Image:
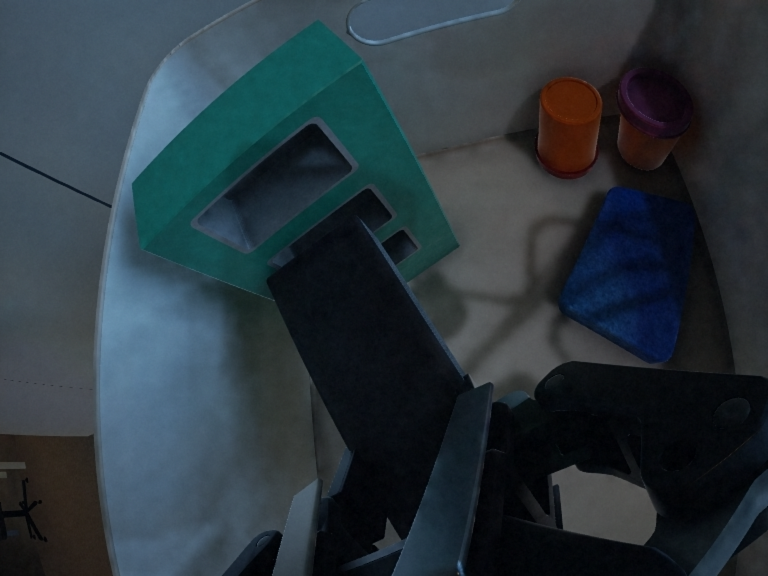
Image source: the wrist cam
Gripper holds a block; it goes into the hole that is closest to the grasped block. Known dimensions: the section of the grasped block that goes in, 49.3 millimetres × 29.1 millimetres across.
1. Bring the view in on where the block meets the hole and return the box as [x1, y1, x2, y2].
[130, 120, 580, 570]
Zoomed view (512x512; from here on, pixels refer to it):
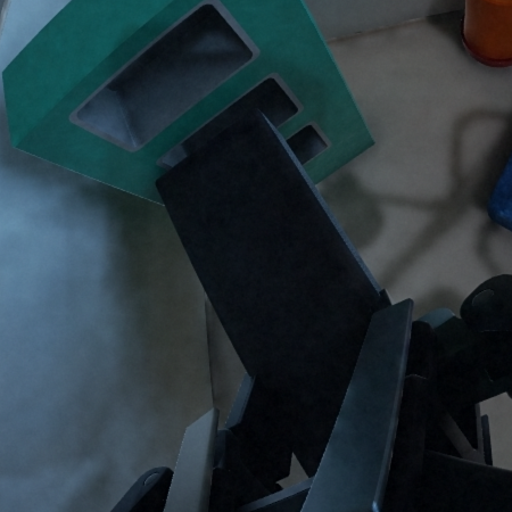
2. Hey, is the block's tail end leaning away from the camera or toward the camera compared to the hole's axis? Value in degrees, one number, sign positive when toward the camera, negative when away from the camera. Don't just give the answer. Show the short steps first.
Leading end at (218, 154)
50 mm back along its center line: (278, 262)
If it were straight, that would be at (277, 262)
The difference has a component of 0.3 px away from the camera
At about 0.75 px/mm, that's 0.3 / 0.75 = 0.4 mm
Its tail end leans asin(0.4 / 50) = 0° that way
Answer: 0
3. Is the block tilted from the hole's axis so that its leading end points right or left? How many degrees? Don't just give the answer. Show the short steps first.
Leading end at (218, 154)
50 mm back along its center line: (278, 262)
If it were straight, that would be at (277, 262)
The difference has a component of 1.3 px right
At about 2.83 px/mm, that's 1.3 / 2.83 = 0.5 mm
Its tail end leans asin(0.5 / 50) = 1° that way, so its leading end points left
Answer: Left, 1°
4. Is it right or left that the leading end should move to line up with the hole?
Right
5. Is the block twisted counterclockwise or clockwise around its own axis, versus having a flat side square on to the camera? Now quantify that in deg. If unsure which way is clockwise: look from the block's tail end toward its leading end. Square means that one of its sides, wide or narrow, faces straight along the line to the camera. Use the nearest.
Counterclockwise, 13°
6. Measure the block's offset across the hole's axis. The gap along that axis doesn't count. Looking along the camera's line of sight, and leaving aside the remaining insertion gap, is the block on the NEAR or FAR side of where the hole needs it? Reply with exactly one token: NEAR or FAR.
FAR
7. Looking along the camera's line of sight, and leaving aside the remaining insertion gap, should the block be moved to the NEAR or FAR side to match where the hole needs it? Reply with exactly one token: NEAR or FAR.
NEAR
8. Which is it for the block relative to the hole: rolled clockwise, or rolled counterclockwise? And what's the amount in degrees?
Clockwise, 2°
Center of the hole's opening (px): (232, 133)
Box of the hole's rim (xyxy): [159, 75, 299, 182]
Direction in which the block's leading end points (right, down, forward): [-0.49, -0.79, 0.38]
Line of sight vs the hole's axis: 57°
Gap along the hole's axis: 0.6 mm
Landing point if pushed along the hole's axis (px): (217, 153)
